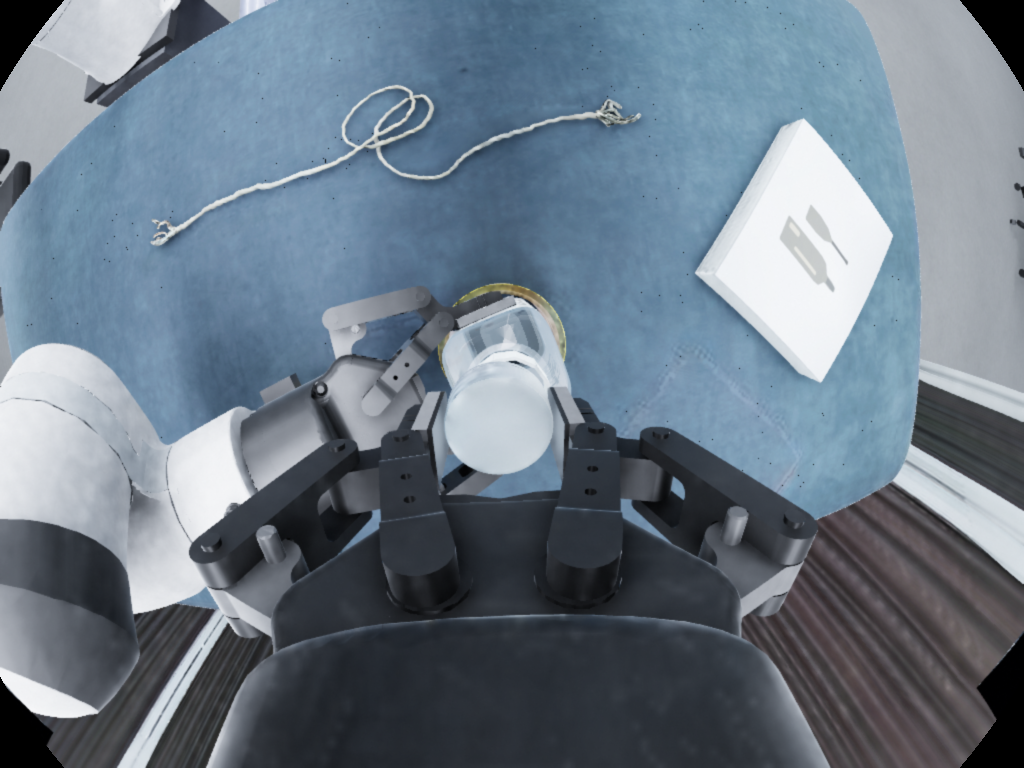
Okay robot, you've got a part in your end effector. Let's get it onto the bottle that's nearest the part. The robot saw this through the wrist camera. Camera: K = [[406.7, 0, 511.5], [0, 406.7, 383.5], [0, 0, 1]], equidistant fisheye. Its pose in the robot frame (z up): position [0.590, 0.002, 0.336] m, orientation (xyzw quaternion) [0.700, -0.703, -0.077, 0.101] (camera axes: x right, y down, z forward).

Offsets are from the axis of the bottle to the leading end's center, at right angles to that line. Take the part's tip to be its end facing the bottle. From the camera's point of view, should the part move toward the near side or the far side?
Toward the near side.
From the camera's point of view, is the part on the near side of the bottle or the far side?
The far side.
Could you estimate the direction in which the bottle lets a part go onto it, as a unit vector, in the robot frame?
[0.00, 0.00, -1.00]
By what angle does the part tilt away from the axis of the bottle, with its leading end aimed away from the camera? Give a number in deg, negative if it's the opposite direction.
-5
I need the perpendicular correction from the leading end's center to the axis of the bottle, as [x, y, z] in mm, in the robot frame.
[3.5, -4.6, 0.0]
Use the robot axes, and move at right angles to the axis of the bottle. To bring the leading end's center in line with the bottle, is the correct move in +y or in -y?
-y
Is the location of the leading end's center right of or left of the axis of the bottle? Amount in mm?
Left, 5 mm
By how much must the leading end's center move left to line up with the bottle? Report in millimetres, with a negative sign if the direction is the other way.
-5
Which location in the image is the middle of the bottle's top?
(509, 398)
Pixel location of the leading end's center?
(498, 409)
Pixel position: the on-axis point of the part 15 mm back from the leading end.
(498, 425)
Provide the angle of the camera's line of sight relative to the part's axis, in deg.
23°
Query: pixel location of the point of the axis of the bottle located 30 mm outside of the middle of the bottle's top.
(512, 424)
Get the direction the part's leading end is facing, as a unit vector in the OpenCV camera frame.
[-0.04, -0.33, 0.94]
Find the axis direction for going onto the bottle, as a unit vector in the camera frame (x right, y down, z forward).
[-0.03, -0.25, 0.97]
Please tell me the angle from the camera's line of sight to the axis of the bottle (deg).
17°
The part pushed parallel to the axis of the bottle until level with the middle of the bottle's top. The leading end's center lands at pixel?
(498, 407)
